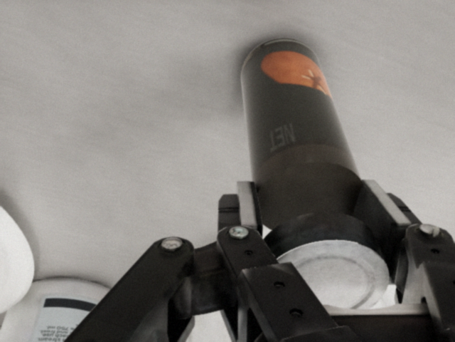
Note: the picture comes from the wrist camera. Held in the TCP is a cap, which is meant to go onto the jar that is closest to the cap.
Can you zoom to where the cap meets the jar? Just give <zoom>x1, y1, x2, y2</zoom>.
<zoom>200, 102, 440, 342</zoom>
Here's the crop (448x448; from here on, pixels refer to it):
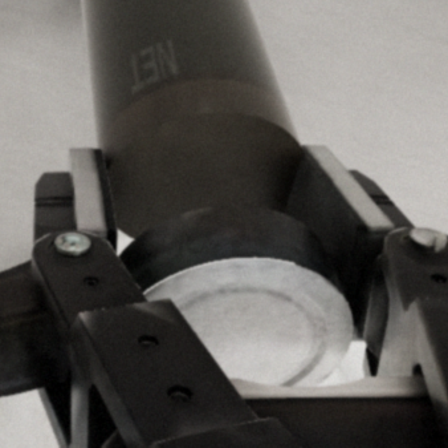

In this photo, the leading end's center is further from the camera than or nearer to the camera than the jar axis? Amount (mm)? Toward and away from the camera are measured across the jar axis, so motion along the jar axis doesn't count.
2 mm further

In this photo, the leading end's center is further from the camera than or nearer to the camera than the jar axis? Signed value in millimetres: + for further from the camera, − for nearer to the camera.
2

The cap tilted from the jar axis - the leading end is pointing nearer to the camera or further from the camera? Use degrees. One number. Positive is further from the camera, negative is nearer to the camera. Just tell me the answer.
6.7

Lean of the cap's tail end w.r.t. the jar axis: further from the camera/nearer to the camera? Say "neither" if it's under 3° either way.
Nearer

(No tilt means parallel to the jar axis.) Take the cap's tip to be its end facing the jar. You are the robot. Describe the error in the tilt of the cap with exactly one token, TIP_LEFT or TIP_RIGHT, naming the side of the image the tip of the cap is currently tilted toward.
TIP_LEFT

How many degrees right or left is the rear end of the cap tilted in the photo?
1.9° right.

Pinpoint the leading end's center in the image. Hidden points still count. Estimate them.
[216, 289]

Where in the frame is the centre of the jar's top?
[203, 187]

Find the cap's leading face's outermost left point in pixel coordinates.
[105, 312]

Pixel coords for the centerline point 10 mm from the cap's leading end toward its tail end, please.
[227, 334]

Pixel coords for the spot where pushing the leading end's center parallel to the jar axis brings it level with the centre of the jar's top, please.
[196, 195]

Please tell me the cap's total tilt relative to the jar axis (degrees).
7.0
